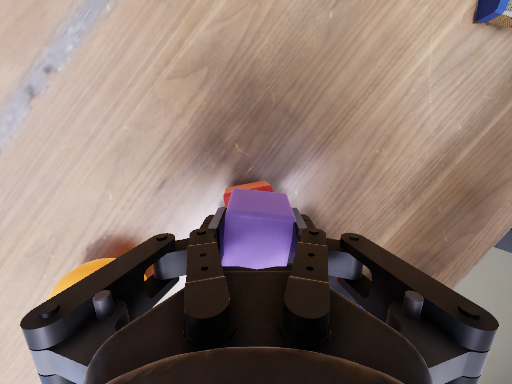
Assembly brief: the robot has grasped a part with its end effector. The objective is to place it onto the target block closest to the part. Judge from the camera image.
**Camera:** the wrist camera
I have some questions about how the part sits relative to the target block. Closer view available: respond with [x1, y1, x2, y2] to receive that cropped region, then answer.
[180, 170, 290, 280]
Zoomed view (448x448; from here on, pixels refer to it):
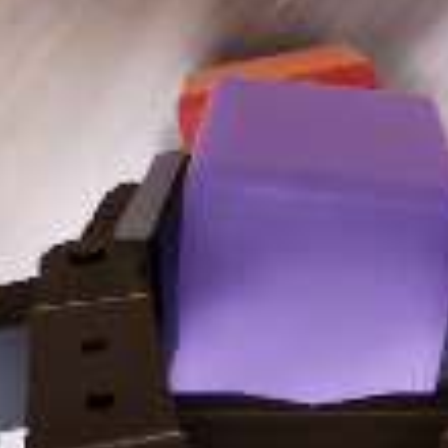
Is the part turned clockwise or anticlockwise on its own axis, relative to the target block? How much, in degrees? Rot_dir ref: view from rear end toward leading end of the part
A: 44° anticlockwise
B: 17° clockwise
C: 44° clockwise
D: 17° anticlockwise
B
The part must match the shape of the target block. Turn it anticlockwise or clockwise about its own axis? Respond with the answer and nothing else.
anticlockwise
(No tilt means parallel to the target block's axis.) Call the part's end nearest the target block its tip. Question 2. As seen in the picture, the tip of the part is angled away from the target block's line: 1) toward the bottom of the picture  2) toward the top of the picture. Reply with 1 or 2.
2
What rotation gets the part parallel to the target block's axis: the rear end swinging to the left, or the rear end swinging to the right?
right
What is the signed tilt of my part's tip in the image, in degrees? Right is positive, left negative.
5°
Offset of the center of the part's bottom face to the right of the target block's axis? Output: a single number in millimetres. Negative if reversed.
3.0
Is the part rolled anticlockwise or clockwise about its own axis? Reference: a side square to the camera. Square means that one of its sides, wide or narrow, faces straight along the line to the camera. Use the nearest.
clockwise
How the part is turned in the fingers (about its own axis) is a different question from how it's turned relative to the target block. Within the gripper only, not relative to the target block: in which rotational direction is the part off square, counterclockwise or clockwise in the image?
Clockwise
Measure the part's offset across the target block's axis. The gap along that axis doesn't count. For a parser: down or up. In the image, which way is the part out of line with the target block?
up
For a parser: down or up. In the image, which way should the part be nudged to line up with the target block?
down
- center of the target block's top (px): (293, 178)
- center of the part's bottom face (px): (313, 181)
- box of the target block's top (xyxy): [174, 62, 407, 292]
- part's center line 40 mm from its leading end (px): (314, 302)
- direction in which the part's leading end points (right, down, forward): [0.00, -0.35, 0.94]
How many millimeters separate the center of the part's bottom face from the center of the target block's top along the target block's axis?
Can't tell exactly when looking along the axis: roughly 4 to 23 mm. A look from the side would help.
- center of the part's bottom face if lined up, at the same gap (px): (297, 192)
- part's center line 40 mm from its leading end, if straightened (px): (338, 248)
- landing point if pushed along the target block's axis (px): (308, 168)
